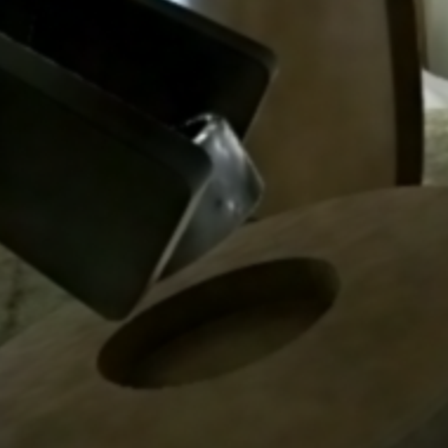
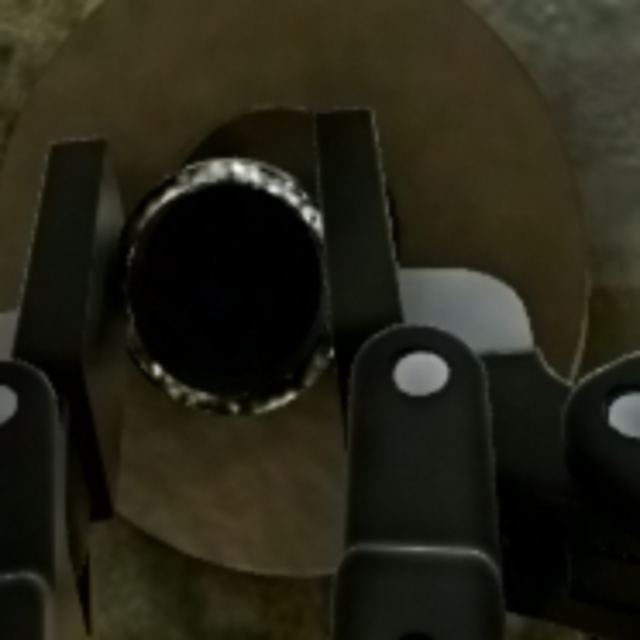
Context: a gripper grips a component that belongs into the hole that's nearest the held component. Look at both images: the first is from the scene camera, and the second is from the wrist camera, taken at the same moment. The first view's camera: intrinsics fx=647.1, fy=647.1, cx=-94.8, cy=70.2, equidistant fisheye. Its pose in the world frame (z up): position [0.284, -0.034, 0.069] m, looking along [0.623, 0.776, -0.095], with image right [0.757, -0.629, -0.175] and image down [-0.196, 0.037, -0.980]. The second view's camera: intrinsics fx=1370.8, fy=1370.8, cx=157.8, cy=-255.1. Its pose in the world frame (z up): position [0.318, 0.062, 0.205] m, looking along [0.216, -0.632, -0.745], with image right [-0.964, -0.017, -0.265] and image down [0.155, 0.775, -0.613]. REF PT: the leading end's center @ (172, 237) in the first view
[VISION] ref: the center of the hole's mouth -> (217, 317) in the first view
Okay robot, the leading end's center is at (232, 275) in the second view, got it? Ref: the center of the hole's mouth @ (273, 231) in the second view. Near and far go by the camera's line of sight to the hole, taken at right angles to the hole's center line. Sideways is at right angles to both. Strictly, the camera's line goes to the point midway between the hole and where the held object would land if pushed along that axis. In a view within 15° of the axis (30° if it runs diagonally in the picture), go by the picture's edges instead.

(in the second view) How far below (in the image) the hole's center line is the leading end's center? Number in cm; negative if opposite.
+0.5
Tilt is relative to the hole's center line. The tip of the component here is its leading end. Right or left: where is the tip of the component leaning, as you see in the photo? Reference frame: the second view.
left
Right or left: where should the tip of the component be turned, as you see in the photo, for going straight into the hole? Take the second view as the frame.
right
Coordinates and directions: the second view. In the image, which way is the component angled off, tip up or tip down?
Tip up
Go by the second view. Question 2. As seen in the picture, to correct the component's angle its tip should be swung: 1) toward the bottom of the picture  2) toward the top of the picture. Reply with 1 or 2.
1
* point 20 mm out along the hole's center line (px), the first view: (166, 174)
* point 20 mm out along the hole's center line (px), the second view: (242, 229)
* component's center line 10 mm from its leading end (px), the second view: (227, 285)
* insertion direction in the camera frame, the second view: [0.26, 0.34, 0.91]
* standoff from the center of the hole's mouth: 1.1 cm
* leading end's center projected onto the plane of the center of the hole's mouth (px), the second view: (250, 273)
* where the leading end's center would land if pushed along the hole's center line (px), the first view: (197, 309)
